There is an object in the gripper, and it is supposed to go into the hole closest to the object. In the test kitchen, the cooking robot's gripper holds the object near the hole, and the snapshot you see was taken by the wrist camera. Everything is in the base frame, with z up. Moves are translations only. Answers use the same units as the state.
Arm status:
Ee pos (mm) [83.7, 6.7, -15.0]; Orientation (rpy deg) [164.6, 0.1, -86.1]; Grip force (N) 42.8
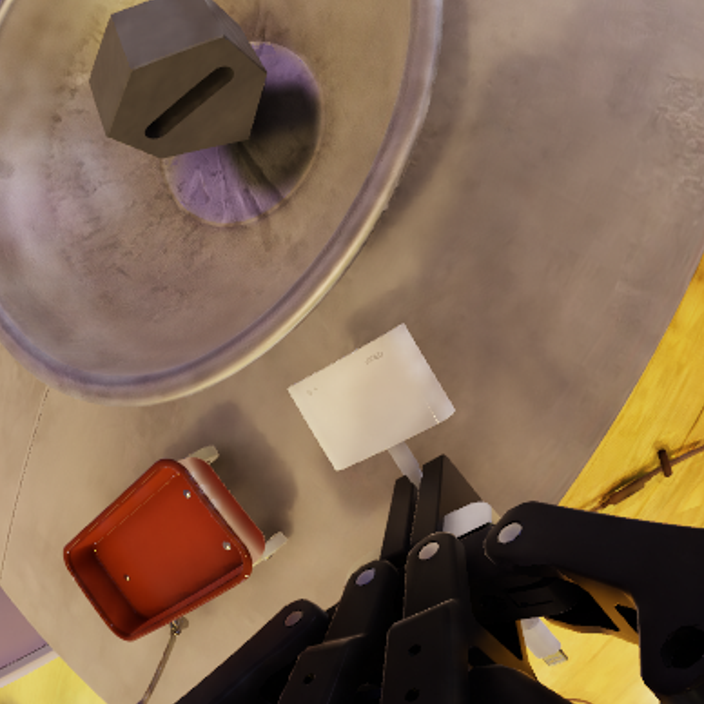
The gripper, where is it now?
[83.7, 6.7, -15.0]
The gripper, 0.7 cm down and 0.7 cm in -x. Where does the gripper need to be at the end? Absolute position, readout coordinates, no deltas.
[76.7, 6.7, -22.0]
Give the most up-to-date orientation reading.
[164.6, 0.1, -86.1]
